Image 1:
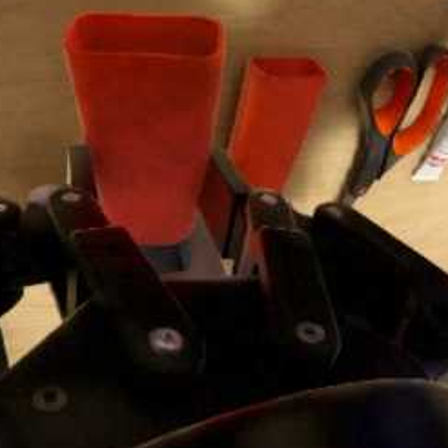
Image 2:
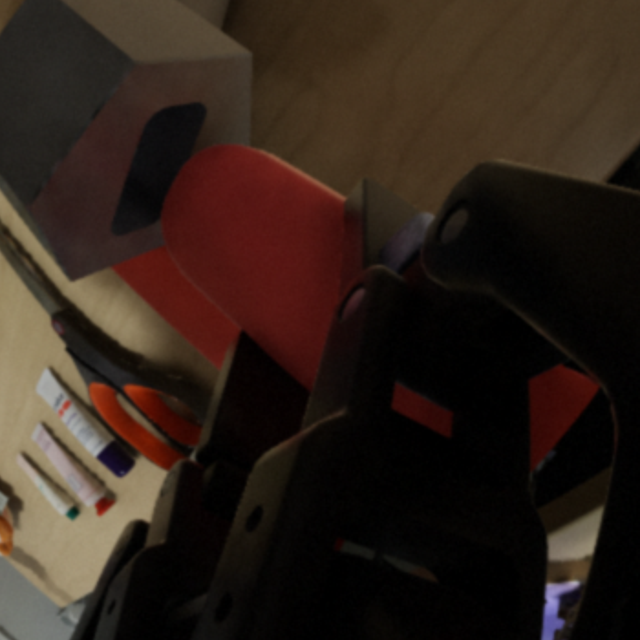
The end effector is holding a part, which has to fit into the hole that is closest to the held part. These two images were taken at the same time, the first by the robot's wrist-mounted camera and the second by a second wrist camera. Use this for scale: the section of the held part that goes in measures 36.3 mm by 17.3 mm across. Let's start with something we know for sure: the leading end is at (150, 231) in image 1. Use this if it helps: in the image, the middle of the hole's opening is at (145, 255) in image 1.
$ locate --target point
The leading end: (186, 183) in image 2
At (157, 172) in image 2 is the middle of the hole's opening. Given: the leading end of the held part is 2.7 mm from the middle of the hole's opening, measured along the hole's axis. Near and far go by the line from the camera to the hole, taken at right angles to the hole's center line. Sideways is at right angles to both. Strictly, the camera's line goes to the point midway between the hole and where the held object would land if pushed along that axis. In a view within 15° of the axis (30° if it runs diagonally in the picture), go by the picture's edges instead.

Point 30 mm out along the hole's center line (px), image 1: (153, 219)
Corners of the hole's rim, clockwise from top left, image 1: (96, 241), (184, 227), (196, 268), (104, 284)
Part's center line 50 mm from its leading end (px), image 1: (149, 159)
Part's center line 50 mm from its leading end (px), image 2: (342, 300)
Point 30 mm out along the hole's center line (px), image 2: (241, 253)
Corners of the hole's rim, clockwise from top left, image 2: (149, 109), (212, 99), (164, 220), (106, 241)
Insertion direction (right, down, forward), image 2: [-0.70, -0.62, 0.35]
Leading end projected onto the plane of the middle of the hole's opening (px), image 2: (180, 177)
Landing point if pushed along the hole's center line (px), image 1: (150, 234)
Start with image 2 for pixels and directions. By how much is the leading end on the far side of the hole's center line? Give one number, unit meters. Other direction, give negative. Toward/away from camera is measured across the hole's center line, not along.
0.0100
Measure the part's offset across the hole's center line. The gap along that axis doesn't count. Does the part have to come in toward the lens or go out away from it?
in
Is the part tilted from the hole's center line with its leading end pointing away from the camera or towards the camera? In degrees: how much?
Away, 3°
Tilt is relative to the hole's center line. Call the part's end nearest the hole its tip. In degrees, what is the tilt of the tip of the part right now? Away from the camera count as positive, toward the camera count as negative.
+3°
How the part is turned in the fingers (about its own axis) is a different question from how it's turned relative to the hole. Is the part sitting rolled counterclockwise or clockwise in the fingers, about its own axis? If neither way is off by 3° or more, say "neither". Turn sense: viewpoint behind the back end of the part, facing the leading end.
Clockwise
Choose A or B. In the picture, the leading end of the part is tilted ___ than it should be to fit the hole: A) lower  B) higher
A
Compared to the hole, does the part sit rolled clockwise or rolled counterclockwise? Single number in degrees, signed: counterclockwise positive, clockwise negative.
-20
